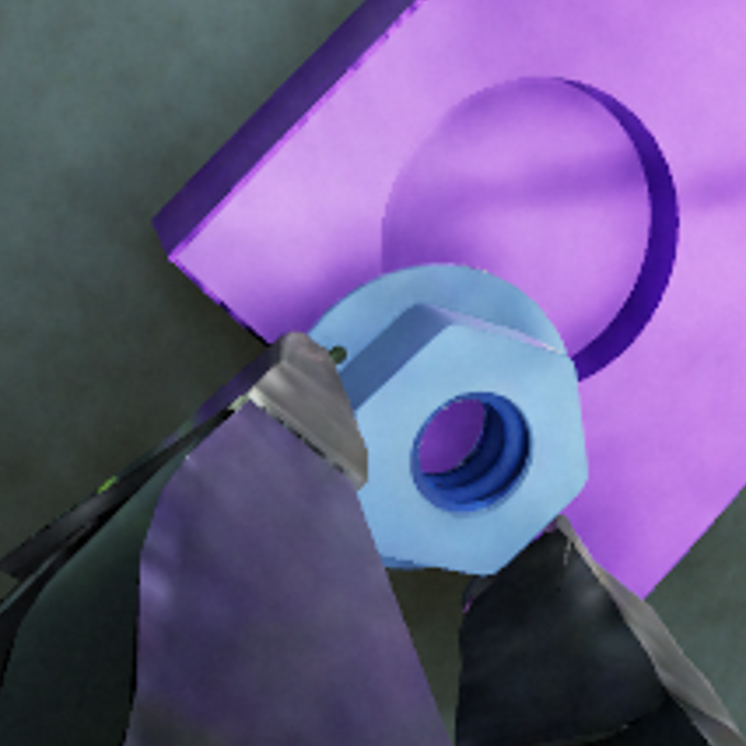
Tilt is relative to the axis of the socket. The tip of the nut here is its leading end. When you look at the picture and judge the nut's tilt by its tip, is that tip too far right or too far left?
The tip is too far left.

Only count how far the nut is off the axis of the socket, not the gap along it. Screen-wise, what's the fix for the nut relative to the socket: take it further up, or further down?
Take it further up on the screen.

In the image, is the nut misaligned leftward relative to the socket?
Yes

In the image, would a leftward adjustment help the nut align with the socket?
No

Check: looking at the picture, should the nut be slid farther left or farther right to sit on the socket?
Farther right
